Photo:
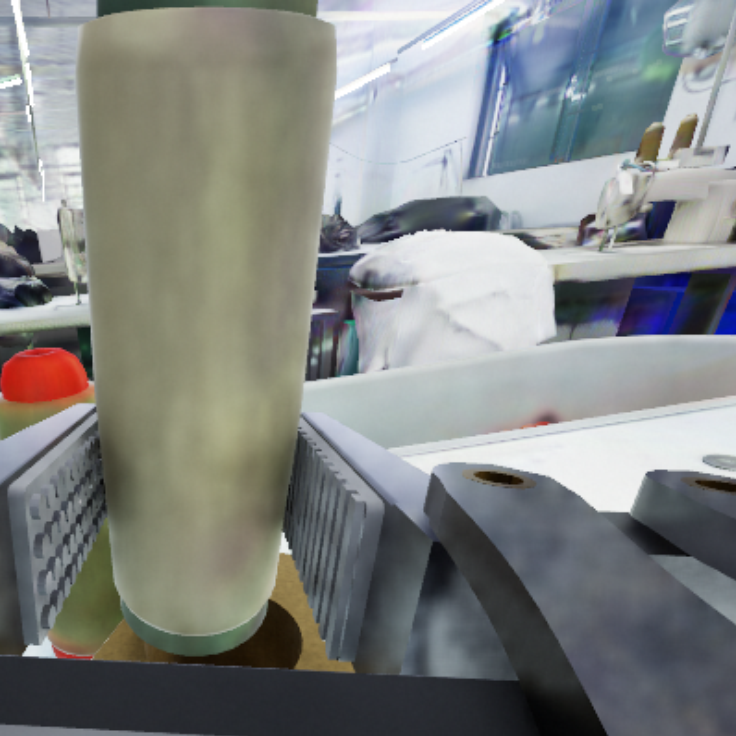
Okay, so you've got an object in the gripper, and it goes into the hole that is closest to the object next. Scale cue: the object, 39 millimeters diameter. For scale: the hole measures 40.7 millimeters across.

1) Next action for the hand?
Tilt the object's back end 4° to the left and 10° away from the viewer, pivoting on its lower end. Shift the object 6.7 mm to the right and 3.3 mm toward the viewer. Then push it straight in.
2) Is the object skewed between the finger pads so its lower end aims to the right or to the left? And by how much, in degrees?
Right, 1°
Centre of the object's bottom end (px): [193, 595]
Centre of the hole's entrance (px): [222, 636]
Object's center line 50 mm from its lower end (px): [197, 416]
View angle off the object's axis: 43°
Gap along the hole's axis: 11.4 mm
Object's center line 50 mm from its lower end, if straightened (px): [179, 401]
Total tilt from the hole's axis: 10°
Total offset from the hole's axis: 7.5 mm
